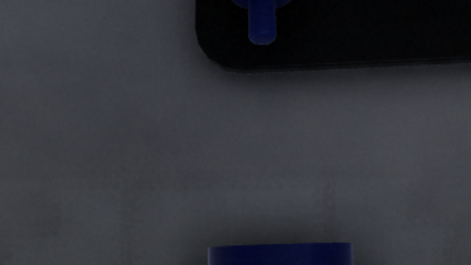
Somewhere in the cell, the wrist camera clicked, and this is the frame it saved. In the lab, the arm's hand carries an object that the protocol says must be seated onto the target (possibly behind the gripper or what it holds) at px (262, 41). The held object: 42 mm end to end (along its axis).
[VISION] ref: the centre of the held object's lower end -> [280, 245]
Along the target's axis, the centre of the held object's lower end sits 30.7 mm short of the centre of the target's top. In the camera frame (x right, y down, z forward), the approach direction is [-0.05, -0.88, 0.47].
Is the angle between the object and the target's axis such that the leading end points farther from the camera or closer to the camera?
Closer
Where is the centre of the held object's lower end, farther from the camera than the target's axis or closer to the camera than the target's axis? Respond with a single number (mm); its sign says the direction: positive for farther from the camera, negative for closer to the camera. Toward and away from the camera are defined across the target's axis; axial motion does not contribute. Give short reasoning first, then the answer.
Leading end at [280, 245], target at [262, 41]
Gap along the axis ≈ 30.7 mm
Pushed straight on, it lands at [272, 34]
Its miss has a component of 6.5 px closer to the camera
Scale that way ≈ 2.67 px/mm
Offset = 6.5 / 2.67 = 2.4 mm
Answer: -2.4
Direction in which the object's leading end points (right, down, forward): [-0.03, -0.92, 0.38]
